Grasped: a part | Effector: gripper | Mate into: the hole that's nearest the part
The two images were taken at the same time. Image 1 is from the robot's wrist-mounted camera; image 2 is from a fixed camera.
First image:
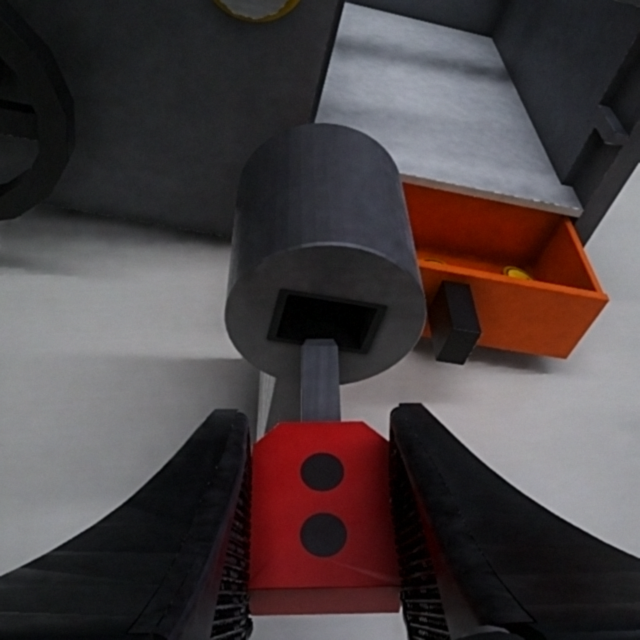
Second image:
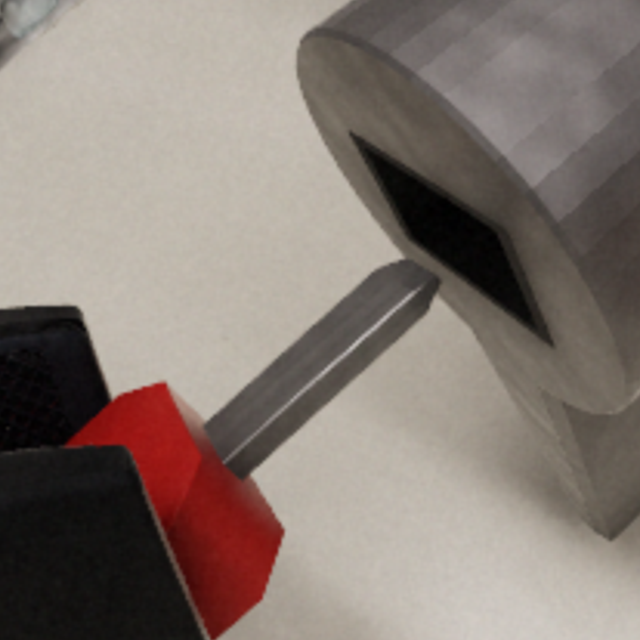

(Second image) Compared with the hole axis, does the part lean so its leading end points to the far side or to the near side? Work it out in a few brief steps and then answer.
If it were straight, the part would be seen about 78° from end-on
It's seen about 79° from end-on
Its tail end leans 79 - 78 = 1° to the far side, so its leading end points to the near side
So: Near side
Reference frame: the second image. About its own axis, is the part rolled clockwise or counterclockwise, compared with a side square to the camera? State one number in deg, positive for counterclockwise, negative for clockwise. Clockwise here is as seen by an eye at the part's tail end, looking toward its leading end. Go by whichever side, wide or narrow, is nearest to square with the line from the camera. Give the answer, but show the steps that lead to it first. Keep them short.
Across its leading end, its midline runs from x=418, y=261 to x=429, y=276
Square to the camera, that would run from x=417, y=260 to x=431, y=277
So it's rolled about 31° clockwise
So: -31
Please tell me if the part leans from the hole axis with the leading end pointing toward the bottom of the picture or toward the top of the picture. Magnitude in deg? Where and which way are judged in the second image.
Up, 1°
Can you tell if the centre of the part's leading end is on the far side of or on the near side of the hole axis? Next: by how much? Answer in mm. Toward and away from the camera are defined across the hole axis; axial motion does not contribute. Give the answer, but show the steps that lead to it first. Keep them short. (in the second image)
The second image: leading end at x=424, y=269, hole at x=448, y=235
The first image: leading end at x=319, y=340, hole at x=325, y=323
Let g be the gap along the axis, d the offset away from the second image's camera, and s the offset downward in the second image
s ≈ 1.0 mm
In the second image it looks 3.9 mm out along the axis: 0.97 g + 0.26 d = 3.9
In the first image it looks -1.6 mm across the axis (right is positive): -0.88 d + 0.48 s = -1.6
Solving: g = 3.4 mm, d = 2.4 mm
So: Far side, 2.4 mm
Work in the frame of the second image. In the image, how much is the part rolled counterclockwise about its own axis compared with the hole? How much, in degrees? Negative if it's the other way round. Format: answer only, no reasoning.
+14
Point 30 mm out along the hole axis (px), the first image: x=330, y=432
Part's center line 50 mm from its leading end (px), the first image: x=323, y=555
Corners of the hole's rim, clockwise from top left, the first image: x=287, y=294, x=377, y=308, x=360, y=349, x=275, y=337
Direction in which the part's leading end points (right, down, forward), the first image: [-0.02, -0.73, 0.68]
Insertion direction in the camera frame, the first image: [-0.03, -0.71, 0.71]
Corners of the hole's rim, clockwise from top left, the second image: x=362, y=145, x=495, y=230, x=538, y=331, x=413, y=238
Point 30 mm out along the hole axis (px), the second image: x=202, y=447
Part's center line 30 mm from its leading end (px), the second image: x=190, y=480
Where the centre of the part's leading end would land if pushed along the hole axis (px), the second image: x=450, y=246
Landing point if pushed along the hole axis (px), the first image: x=319, y=329
